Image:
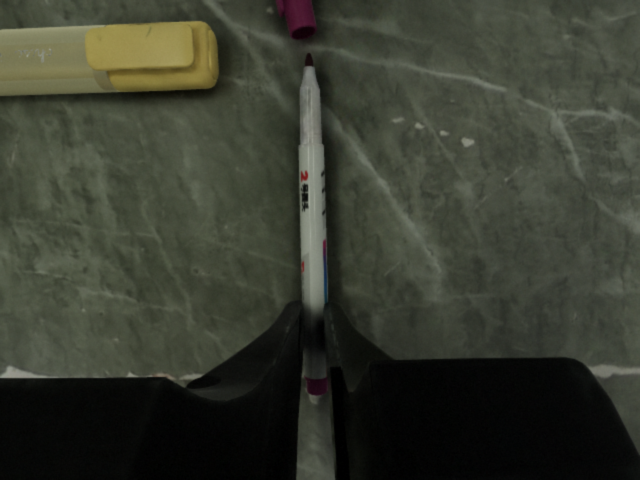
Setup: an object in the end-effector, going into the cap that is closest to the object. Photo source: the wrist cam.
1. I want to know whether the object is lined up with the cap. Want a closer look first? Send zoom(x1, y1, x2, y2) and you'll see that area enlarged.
zoom(250, 0, 380, 130)
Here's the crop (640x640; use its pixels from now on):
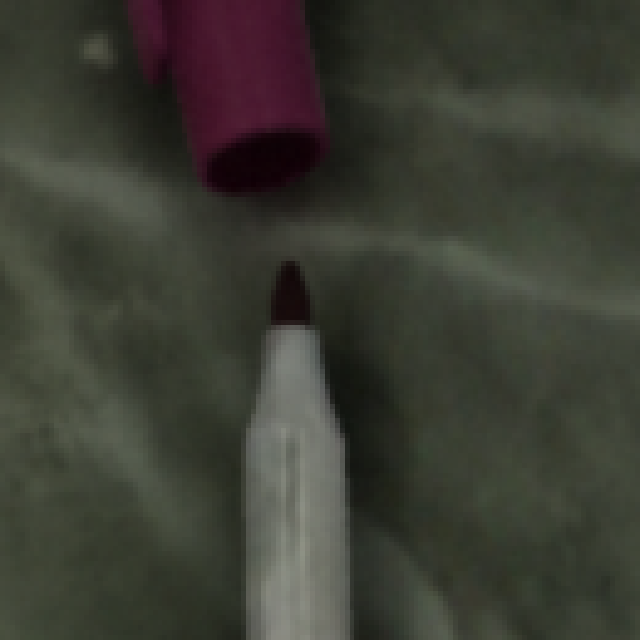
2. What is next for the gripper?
Tilt the object's rear end 11.5 degrees right and 2.7 degrees farther from the camera, pivoting on its leading end. Move the object 1.9 mm farther from the camera. Then guide it straight in.
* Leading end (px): (289, 261)
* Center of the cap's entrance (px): (263, 162)
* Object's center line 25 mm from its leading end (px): (297, 588)
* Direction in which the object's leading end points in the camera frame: [-0.02, -1.00, -0.08]
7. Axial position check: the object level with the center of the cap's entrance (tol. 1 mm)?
No
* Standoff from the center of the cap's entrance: 8.4 mm
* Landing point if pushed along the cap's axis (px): (264, 150)
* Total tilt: 11.8 degrees
